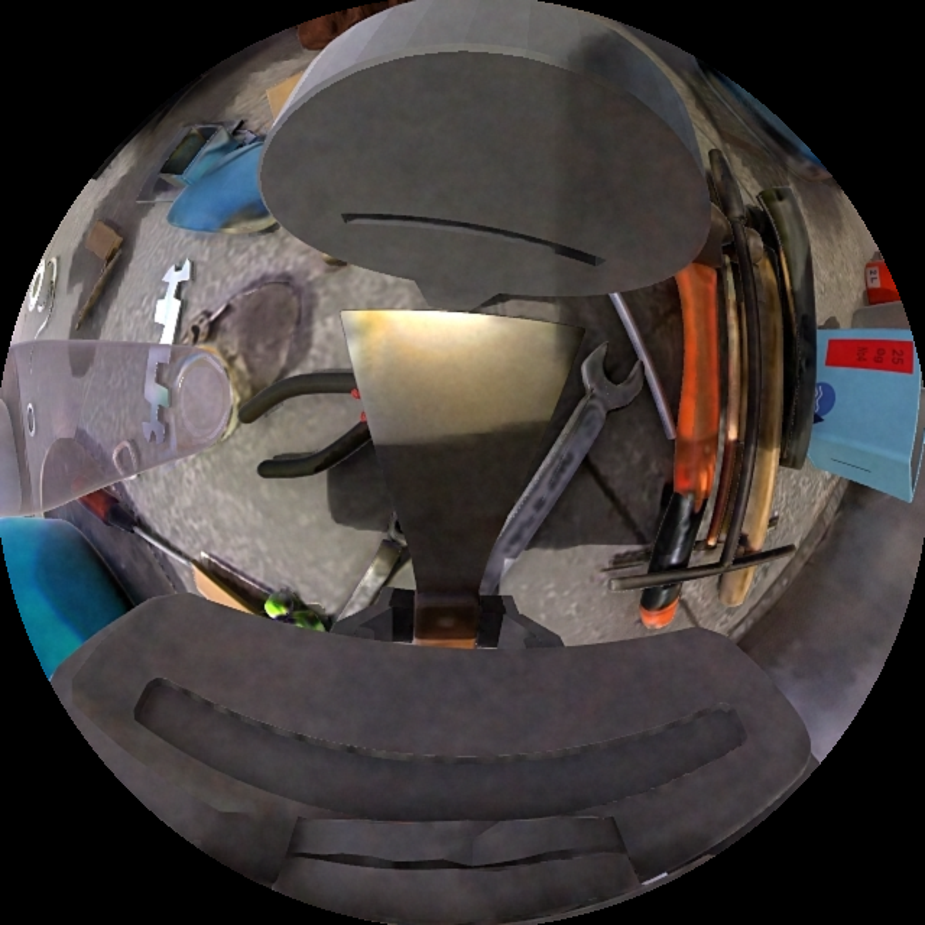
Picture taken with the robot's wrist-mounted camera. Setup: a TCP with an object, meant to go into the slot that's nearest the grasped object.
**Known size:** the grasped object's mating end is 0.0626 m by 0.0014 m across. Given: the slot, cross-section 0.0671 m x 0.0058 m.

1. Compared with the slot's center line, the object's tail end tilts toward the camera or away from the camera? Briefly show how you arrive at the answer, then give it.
If it were straight, the object would be seen about 76° from end-on
It's seen about 89° from end-on
Its tail end leans 89 - 76 = 13° away from the camera, so its leading end points toward the camera
So: away
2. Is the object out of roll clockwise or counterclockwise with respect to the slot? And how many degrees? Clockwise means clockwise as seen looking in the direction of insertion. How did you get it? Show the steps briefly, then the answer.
Across its leading end, its midline runs from (341,309) to (584,326)
Matched to the slot, that would run from (341,309) to (584,326)
So it's rolled about 0°
So: 0°
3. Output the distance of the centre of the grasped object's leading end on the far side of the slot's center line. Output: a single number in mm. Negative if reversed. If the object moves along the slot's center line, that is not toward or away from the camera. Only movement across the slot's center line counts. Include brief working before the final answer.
Leading end at (468,311), slot at (478,230)
Gap along the axis ≈ 21.1 mm
Pushed straight in, it lands at (478,236)
Its miss has a component of 6.5 px away from the camera
Scale that way ≈ 1.75 px/mm
Offset = 6.5 / 1.75 = 3.7 mm
So: 3.7
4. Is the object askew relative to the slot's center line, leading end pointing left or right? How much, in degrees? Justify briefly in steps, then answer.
Leading end at (468,311)
50 mm back along its center line: (455,492)
If it were straight, that would be at (443,508)
The difference has a component of 10.8 px right
At about 3.64 px/mm, that's 10.8 / 3.64 = 3.0 mm
Its tail end leans asin(3.0 / 50) = 3° that way, so its leading end points left
So: left, 3°
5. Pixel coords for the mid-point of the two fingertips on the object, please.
(446,604)
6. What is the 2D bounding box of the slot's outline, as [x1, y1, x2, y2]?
[340, 213, 607, 266]
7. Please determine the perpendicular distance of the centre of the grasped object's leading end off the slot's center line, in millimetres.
3.7 mm
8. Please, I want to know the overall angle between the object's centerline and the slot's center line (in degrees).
13°
